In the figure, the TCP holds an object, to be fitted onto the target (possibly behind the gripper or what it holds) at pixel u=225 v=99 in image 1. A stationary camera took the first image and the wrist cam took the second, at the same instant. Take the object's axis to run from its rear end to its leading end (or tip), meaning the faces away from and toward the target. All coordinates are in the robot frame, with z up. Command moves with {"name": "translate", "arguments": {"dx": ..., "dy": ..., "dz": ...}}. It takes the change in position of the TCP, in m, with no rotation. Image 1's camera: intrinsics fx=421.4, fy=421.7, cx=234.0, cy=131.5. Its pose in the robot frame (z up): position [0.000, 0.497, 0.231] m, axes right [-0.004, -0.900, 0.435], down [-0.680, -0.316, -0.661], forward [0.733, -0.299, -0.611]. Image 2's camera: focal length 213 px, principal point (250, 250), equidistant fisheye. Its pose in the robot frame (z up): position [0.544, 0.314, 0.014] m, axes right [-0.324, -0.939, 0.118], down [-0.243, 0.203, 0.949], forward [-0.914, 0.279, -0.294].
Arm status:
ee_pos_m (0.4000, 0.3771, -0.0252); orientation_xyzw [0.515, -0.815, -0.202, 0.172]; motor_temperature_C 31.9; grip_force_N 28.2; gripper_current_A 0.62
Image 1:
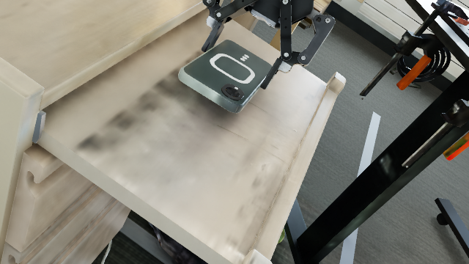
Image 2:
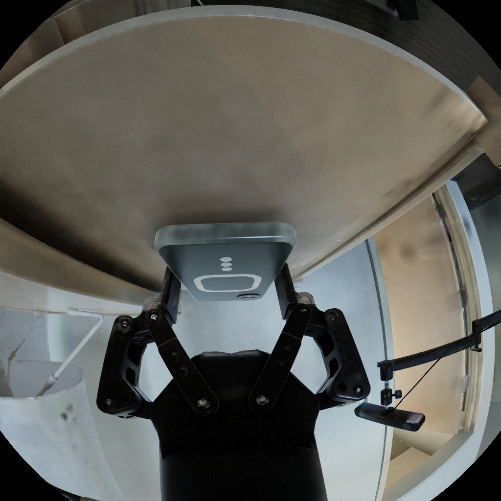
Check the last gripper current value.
0.62 A
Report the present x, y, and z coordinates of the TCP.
(0.4000, 0.3771, -0.0252)
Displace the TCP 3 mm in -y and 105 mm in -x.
{"name": "translate", "arguments": {"dx": -0.1050, "dy": -0.0030, "dz": 0.0000}}
